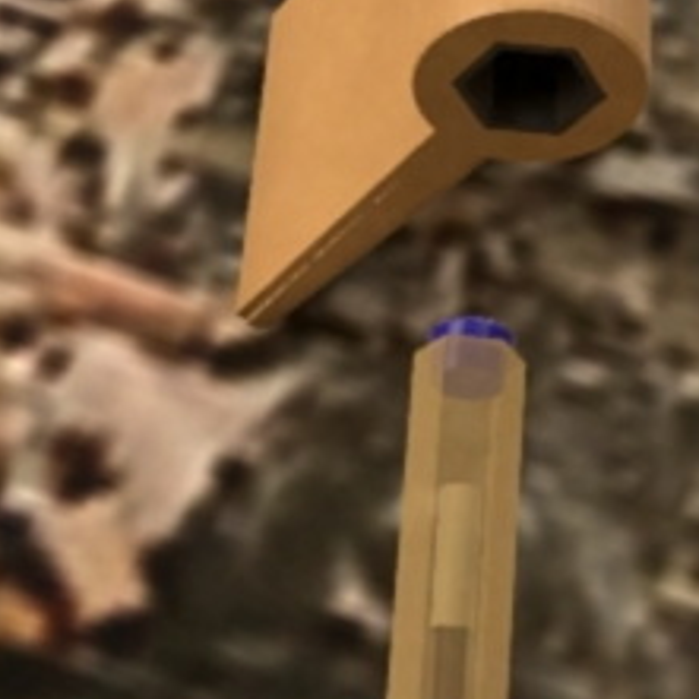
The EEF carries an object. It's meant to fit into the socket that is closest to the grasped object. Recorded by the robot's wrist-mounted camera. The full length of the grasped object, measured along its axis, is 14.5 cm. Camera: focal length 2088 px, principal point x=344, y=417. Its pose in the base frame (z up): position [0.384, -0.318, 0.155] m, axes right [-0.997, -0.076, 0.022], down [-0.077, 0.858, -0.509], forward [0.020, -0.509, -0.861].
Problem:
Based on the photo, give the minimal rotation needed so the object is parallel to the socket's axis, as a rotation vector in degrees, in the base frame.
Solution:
[7, 0, 0]
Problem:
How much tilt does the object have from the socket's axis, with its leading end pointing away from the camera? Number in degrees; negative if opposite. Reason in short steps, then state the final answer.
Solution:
If it were straight, the object would be seen about 57° from end-on
It's seen about 63° from end-on
Its rear end leans 63 - 57 = 6° farther from the camera, so its leading end points closer to the camera
Answer: -6
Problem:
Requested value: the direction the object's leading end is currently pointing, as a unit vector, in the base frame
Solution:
[-0.01, -0.99, 0.11]
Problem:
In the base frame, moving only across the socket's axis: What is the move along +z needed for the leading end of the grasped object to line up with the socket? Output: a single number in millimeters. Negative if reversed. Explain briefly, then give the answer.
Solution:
Move right ≈ 3.3 mm, along [-1.00, 0.00, 0.06]
Move farther from the camera ≈ -4.3 mm, along [-0.06, 0.00, -1.00]
z: 3.3 × 0.06 + -4.3 × -1.0 = 4.5 mm
Answer: 4.5
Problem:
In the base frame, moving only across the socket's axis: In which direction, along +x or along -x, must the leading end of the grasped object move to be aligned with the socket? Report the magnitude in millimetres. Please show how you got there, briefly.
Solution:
Move right ≈ 3.3 mm, along [-1.00, 0.00, 0.06]
Move farther from the camera ≈ -4.3 mm, along [-0.06, 0.00, -1.00]
x: 3.3 × -1.0 + -4.3 × -0.06 = -3.0 mm
Answer: 3.0 mm -x
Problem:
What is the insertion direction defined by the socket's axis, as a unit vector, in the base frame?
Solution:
[0.00, -1.00, 0.00]
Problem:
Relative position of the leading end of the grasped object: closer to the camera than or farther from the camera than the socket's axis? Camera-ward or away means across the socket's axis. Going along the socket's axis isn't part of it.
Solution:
Farther
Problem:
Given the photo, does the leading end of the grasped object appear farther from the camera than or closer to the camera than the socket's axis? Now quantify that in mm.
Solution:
4.3 mm farther
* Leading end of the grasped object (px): x=471, y=332
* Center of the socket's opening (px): x=529, y=89
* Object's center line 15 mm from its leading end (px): x=458, y=531
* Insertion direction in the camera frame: [0.08, -0.86, 0.51]
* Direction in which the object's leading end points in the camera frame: [0.09, -0.91, 0.41]
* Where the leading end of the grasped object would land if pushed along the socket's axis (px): x=483, y=125
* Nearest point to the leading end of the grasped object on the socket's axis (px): x=520, y=300
